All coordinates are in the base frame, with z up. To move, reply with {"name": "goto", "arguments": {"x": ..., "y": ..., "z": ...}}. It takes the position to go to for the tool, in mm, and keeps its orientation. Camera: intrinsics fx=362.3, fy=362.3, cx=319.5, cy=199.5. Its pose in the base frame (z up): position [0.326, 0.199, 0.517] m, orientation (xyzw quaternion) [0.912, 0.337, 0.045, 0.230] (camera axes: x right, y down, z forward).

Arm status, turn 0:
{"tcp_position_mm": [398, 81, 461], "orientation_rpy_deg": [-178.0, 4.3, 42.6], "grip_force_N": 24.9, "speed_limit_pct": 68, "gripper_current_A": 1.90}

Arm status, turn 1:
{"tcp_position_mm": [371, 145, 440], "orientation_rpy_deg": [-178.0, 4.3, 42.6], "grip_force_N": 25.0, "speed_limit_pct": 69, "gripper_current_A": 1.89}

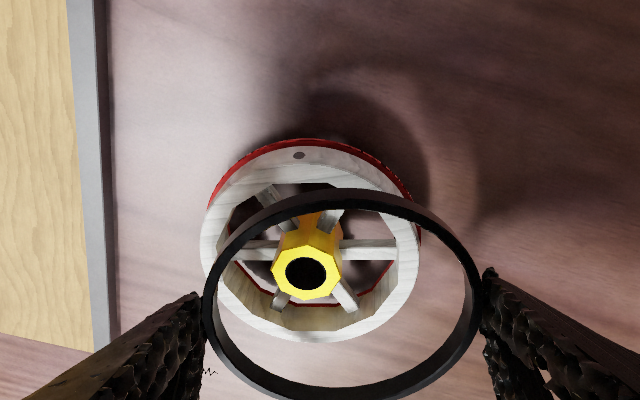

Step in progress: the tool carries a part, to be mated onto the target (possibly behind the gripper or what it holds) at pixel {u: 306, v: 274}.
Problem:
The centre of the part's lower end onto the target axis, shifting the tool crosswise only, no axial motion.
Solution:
{"name": "goto", "arguments": {"x": 360, "y": 142, "z": 440}}
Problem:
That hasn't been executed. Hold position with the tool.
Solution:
{"name": "goto", "arguments": {"x": 371, "y": 145, "z": 440}}
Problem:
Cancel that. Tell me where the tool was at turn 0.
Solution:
[398, 81, 461]
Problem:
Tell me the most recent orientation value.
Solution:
[-178.0, 4.3, 42.6]
